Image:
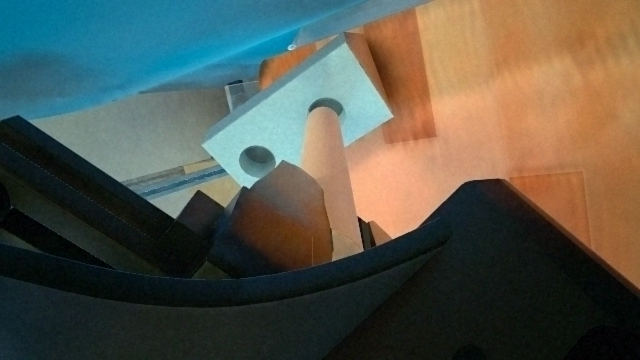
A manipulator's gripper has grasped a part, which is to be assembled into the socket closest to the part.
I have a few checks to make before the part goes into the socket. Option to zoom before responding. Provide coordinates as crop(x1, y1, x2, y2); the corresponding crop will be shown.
crop(250, 60, 390, 200)
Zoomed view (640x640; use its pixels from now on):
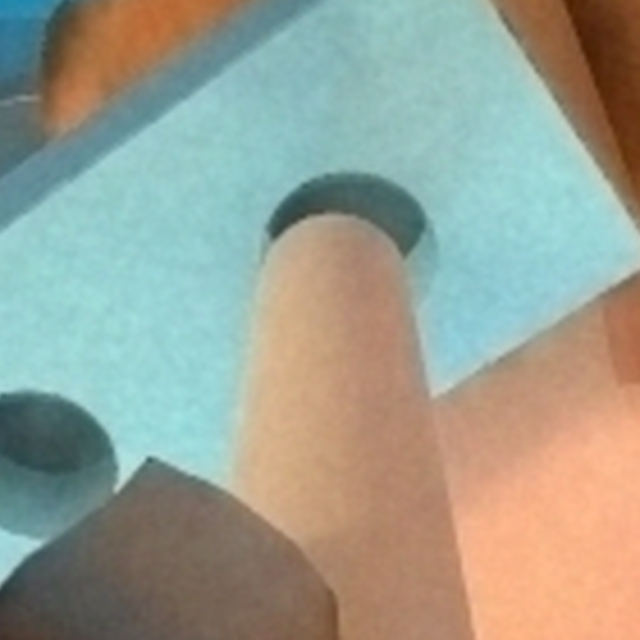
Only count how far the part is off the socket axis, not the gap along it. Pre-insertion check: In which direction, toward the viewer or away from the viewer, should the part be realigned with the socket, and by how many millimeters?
Away from the viewer, 2 mm
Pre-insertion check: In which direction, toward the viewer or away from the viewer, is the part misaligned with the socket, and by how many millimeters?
Toward the viewer, 2 mm
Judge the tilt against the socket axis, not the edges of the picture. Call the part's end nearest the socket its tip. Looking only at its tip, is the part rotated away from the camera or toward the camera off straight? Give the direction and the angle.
Away from the camera, 10°
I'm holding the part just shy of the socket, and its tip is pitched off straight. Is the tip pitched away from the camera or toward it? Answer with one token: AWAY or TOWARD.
AWAY
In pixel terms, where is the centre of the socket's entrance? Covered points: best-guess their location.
(349, 257)
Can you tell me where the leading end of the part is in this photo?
(334, 287)
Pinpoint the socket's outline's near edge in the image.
(344, 171)
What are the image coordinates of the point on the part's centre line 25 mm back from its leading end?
(336, 354)
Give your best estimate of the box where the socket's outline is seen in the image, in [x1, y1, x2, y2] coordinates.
[260, 171, 437, 338]
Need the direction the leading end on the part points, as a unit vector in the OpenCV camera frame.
[0.00, -0.37, 0.93]
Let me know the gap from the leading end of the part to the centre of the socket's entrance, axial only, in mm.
12
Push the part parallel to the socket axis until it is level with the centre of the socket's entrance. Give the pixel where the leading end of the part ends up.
(331, 241)
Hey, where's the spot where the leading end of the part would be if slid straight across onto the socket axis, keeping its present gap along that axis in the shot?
(352, 303)
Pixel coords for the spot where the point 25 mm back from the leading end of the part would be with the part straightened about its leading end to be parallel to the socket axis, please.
(339, 399)
